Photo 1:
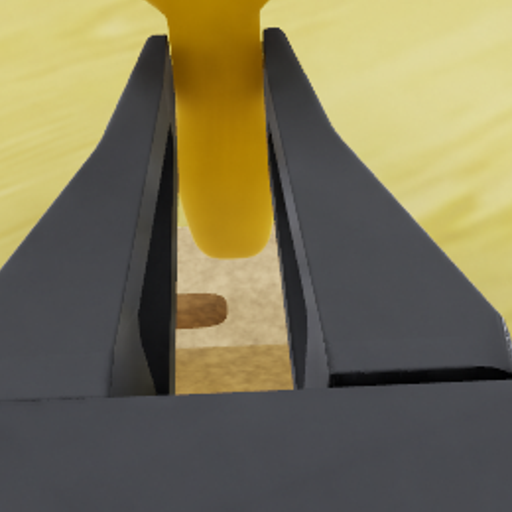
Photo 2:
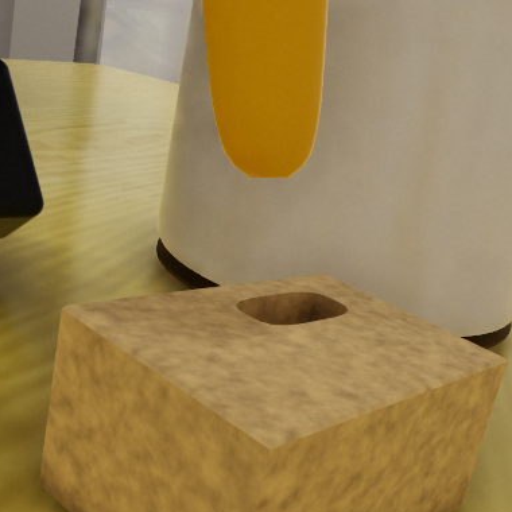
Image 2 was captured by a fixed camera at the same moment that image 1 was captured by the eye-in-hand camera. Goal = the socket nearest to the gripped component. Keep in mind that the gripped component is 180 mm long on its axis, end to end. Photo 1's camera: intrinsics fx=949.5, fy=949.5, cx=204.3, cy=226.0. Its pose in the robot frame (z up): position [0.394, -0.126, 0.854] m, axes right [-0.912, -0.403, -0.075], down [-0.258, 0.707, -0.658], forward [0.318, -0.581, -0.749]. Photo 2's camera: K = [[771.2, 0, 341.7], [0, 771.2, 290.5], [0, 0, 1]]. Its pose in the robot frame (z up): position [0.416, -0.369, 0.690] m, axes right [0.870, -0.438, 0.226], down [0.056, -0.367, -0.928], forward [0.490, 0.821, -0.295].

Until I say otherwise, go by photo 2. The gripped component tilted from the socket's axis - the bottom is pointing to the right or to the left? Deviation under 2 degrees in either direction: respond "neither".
Right
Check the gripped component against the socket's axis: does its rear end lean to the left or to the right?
Left
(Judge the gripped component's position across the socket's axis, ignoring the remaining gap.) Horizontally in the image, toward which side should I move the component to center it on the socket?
The right.
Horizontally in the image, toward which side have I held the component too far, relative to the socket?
The left.
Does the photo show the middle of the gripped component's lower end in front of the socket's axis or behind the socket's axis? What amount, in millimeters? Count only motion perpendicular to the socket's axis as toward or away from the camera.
In front, 11 mm
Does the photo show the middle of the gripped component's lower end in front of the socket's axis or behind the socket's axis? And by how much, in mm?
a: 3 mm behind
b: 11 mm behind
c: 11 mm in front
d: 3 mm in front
c
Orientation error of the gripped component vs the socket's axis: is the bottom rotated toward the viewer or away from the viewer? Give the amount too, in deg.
Toward, 10 degrees
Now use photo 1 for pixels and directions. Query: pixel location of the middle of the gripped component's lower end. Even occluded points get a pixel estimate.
[233, 250]
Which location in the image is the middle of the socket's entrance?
[186, 311]
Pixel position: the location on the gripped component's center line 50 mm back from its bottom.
[224, 153]
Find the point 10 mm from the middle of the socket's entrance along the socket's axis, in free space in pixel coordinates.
[182, 288]
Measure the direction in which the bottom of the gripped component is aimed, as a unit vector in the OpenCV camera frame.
[0.06, 0.42, 0.90]
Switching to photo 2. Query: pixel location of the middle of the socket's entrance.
[294, 307]
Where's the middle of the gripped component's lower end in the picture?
[269, 177]
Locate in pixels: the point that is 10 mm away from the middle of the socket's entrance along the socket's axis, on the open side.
[306, 252]
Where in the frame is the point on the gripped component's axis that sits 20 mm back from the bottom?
[267, 38]
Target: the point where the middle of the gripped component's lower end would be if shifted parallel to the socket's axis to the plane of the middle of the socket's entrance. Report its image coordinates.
[240, 319]
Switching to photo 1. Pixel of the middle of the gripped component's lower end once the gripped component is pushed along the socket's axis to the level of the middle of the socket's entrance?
[237, 305]
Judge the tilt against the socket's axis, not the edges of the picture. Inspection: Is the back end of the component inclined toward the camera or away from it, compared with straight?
The back end is inclined 16° toward the camera.
